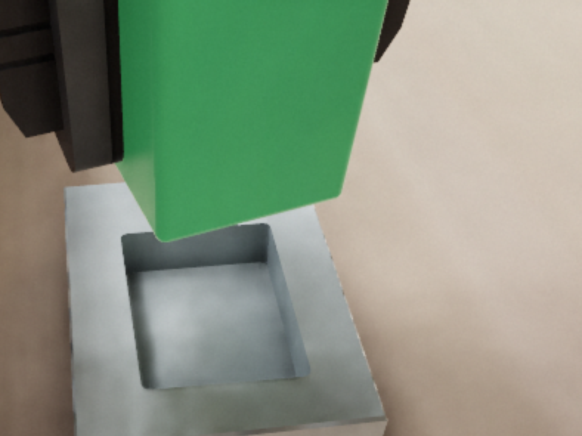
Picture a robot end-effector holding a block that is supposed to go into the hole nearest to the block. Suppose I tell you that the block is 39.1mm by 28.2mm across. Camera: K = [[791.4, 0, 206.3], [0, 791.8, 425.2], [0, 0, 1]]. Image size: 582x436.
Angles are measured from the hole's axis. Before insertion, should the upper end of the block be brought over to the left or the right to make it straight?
left
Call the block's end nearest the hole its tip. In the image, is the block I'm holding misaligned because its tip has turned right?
No
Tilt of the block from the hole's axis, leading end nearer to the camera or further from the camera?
Further
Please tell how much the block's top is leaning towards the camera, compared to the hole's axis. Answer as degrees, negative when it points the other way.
+5
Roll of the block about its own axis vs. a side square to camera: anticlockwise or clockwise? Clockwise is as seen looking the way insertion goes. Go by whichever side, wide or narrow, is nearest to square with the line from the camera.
Anticlockwise
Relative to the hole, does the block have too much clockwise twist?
No.
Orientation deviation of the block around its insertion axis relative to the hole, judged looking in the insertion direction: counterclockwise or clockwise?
counterclockwise
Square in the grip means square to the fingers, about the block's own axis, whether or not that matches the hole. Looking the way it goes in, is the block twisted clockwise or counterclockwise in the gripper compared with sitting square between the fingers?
It's twisted counterclockwise in the gripper.
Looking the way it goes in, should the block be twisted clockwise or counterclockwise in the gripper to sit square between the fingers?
It should be twisted clockwise in the gripper.
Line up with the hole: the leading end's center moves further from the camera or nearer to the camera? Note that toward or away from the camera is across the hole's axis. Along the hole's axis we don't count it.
Further
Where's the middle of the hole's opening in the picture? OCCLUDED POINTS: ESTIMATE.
(209, 299)
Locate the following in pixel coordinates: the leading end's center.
(197, 137)
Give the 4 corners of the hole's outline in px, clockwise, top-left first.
(120, 234), (269, 221), (312, 375), (137, 393)
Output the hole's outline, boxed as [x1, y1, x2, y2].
[120, 221, 312, 393]
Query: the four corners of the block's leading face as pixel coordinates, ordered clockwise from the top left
(64, 79), (230, 43), (344, 201), (155, 253)
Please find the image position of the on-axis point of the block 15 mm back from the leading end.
(200, 41)
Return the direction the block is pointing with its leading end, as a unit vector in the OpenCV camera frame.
[-0.04, 0.53, 0.85]
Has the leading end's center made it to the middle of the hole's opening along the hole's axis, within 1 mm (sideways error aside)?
No
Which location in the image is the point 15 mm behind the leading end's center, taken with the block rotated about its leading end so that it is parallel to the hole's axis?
(196, 35)
